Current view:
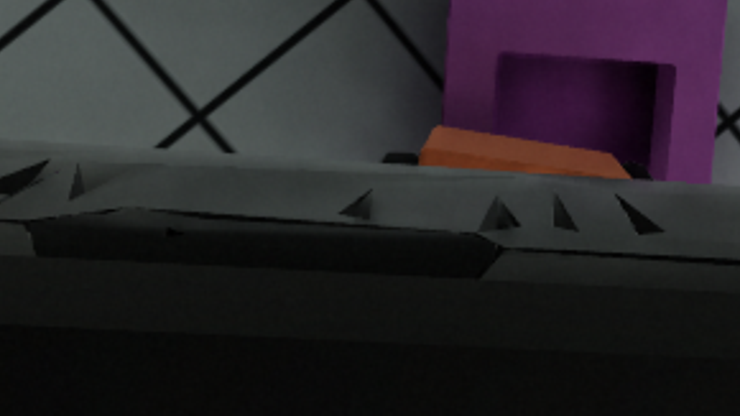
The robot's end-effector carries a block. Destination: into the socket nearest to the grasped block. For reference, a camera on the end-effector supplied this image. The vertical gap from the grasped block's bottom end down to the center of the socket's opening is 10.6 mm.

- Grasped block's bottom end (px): (510, 225)
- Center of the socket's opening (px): (581, 145)
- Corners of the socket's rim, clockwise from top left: (497, 51), (676, 64), (661, 235), (485, 226)
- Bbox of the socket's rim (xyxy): [485, 51, 676, 235]
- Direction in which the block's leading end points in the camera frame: [-0.07, -0.09, 0.99]
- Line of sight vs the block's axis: 12°
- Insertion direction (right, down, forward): [-0.09, -0.11, 0.99]
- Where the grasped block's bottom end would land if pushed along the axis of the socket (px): (508, 213)
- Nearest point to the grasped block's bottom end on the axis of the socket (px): (586, 153)
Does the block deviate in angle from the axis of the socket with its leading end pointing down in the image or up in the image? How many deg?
1° down
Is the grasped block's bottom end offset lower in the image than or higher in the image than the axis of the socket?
Lower
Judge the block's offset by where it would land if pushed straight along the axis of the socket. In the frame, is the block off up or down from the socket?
down
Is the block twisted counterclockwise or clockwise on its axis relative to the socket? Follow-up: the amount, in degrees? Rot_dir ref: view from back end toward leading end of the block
5° clockwise
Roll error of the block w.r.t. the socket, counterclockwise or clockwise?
Clockwise
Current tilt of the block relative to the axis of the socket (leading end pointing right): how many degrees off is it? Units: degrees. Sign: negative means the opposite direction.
+1
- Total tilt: 2°
